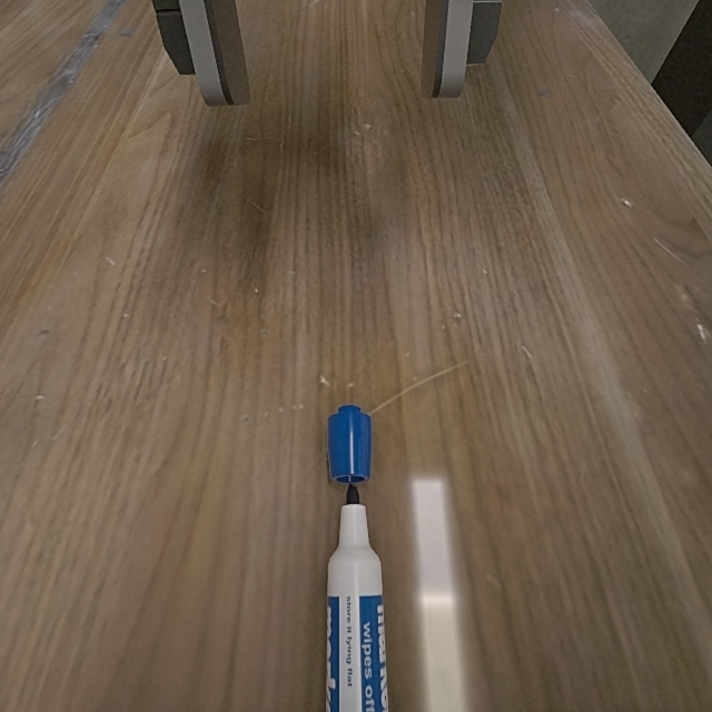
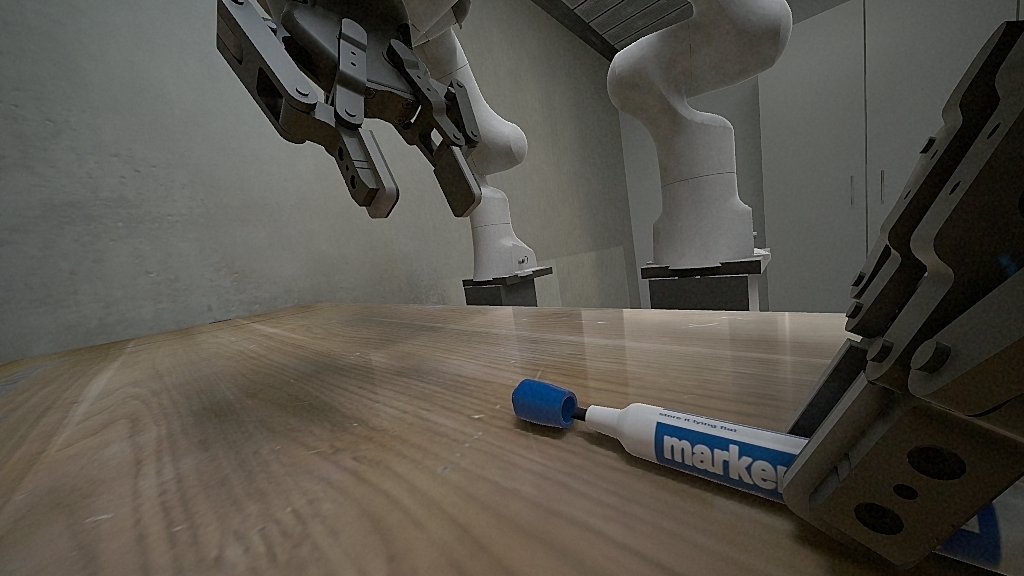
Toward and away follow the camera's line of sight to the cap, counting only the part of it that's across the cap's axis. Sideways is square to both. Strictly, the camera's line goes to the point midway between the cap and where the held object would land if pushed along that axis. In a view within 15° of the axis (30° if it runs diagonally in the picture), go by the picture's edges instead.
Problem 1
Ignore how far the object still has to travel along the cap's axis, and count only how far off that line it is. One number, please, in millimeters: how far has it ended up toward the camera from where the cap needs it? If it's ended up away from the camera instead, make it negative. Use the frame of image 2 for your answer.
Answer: -1.2 mm

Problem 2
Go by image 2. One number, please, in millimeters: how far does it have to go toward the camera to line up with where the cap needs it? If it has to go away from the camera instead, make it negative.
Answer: +1.2 mm

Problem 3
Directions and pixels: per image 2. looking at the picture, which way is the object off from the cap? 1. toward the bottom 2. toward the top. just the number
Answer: 1

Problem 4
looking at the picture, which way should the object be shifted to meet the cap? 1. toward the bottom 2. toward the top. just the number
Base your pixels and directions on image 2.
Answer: 2
